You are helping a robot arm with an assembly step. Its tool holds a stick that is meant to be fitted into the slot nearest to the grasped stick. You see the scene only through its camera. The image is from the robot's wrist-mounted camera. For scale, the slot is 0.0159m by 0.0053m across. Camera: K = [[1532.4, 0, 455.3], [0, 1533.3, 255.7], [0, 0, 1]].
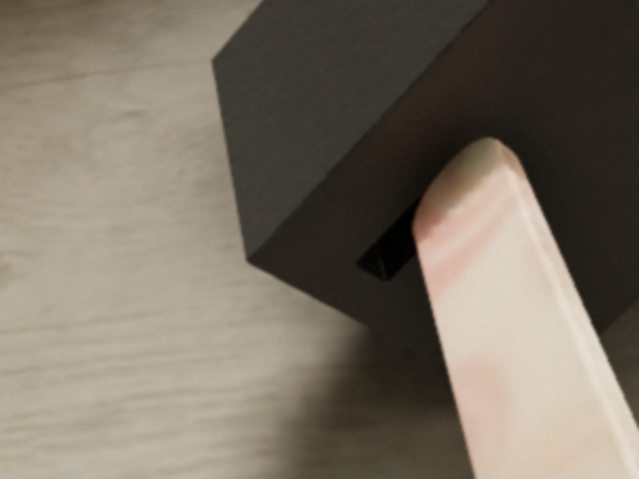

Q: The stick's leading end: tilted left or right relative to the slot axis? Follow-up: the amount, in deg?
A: Right, 1°
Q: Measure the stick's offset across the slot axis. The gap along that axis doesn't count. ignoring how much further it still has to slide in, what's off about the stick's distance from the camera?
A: it's too close
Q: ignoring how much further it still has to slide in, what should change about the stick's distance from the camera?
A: make it farther
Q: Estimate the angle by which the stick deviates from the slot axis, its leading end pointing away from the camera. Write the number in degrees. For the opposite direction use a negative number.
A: +14
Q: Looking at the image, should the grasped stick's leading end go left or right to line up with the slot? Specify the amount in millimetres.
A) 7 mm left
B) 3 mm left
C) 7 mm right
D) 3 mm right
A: A
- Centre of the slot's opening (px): (413, 229)
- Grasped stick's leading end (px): (457, 173)
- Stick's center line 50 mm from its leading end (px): (534, 403)
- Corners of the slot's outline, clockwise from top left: (441, 173), (474, 194), (386, 283), (353, 264)
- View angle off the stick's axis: 24°
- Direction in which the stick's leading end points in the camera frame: [-0.13, -0.44, 0.89]
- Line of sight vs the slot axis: 39°
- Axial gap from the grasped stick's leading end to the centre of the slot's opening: 2 mm
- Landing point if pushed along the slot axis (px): (454, 165)
